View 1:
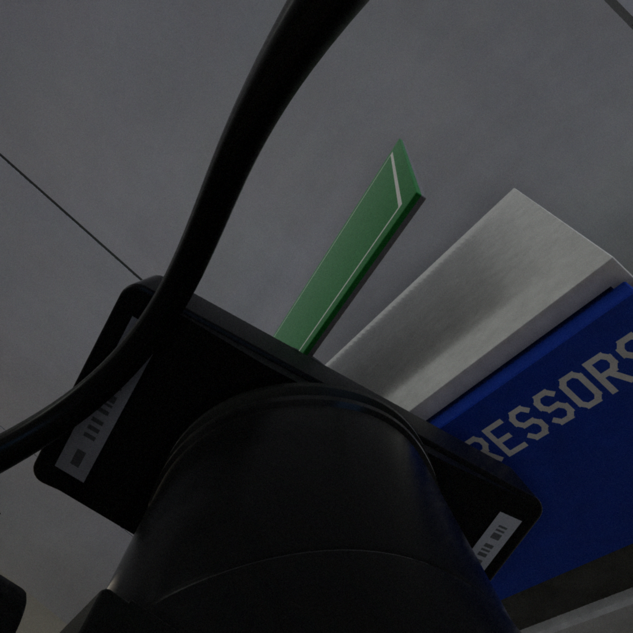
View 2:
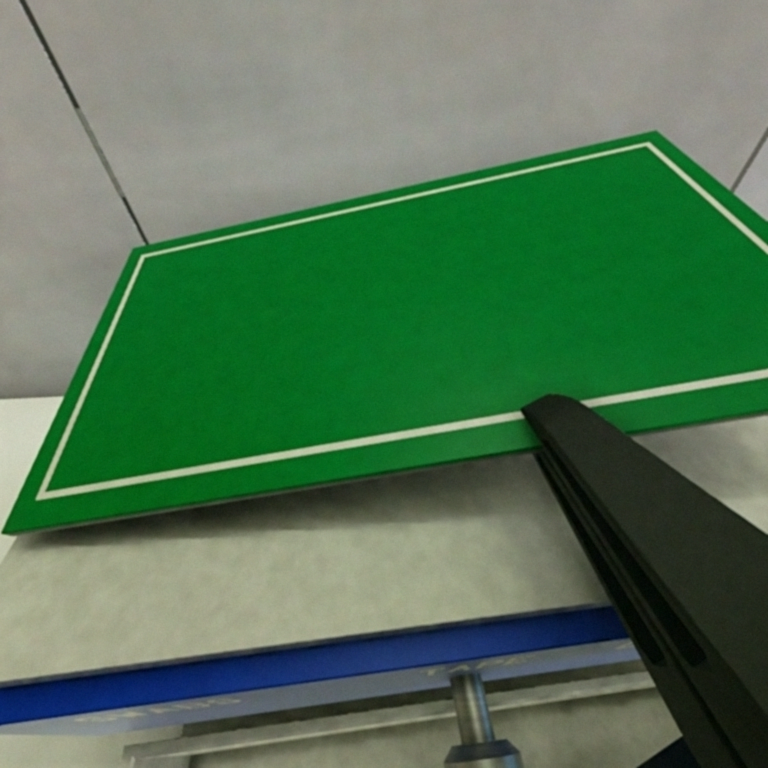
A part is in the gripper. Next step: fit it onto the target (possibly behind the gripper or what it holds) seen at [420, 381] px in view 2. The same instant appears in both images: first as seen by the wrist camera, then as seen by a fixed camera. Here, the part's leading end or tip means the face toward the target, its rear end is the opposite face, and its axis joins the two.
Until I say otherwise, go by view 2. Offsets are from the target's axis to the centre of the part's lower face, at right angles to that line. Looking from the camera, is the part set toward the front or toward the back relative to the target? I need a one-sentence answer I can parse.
It is set toward the back.
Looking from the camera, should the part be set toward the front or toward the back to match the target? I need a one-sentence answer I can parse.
It should be set toward the front.
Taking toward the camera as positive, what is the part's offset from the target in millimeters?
-5.7 mm
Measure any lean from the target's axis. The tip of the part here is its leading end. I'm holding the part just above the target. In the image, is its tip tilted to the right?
Yes
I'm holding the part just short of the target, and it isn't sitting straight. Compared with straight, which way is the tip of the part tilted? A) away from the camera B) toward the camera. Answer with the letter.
A
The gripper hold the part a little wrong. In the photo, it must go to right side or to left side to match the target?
Right side
